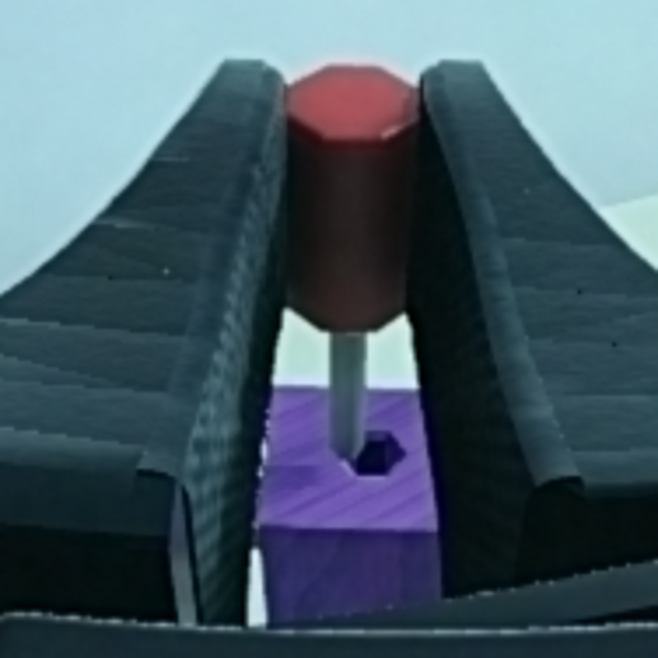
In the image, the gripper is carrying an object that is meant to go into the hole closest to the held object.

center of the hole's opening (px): (370, 453)
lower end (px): (345, 456)
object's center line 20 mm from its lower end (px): (348, 326)

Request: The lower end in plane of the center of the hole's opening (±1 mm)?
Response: no
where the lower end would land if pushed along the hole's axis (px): (345, 471)

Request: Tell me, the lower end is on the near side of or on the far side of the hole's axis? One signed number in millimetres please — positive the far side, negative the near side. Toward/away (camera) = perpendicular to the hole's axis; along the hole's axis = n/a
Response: -2.8

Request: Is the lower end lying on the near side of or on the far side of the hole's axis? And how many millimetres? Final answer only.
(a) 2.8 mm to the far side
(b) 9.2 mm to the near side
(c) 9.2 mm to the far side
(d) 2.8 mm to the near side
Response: d

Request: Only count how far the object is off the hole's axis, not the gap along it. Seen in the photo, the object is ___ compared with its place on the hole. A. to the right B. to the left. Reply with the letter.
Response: B

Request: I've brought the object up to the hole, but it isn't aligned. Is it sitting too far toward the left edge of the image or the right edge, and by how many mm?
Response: The left edge, 2.7 mm

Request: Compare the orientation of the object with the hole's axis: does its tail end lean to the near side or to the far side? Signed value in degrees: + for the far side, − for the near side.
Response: 1

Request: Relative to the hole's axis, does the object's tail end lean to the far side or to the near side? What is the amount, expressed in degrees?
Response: 1° to the far side

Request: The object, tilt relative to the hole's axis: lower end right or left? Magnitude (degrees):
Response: 1° left
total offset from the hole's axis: 3.9 mm
